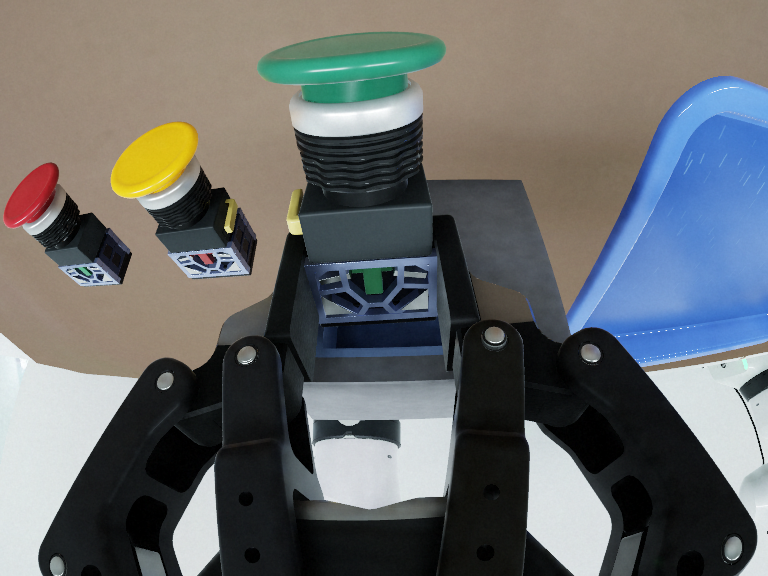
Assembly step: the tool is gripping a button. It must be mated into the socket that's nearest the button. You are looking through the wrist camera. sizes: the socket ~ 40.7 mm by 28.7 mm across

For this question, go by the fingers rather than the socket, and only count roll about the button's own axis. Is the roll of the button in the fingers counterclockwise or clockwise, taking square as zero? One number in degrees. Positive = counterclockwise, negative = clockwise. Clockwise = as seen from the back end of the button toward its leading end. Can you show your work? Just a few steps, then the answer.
Across its leading end, its midline runs from (323, 302) to (432, 295)
Square in the fingers, that would run from (323, 302) to (432, 295)
So it's rolled about 0°
Answer: 0
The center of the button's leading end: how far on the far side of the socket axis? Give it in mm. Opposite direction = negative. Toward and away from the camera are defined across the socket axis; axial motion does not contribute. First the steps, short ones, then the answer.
Leading end at (377, 299), socket at (386, 308)
Gap along the axis ≈ 5.4 mm
Pushed straight in, it lands at (379, 308)
Its miss has a component of 0.8 px away from the camera
Scale that way ≈ 2.58 px/mm
Offset = 0.8 / 2.58 = 0.3 mm
Answer: +0.3
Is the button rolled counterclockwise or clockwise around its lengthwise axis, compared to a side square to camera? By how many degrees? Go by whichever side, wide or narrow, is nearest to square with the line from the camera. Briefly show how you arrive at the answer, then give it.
Across its leading end, its midline runs from (323, 302) to (432, 295)
Square to the camera, that would run from (323, 305) to (432, 293)
So it's rolled about 4° clockwise
Answer: clockwise, 4°
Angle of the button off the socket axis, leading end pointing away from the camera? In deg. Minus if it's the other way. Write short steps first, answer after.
If it were straight, the button would be seen about 33° from end-on
It's seen about 44° from end-on
Its back end leans 44 - 33 = 11° away from the camera, so its leading end points toward the camera
Answer: -11
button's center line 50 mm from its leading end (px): (361, 152)
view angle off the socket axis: 32°
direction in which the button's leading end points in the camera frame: [0.07, 0.71, 0.70]
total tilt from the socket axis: 11°
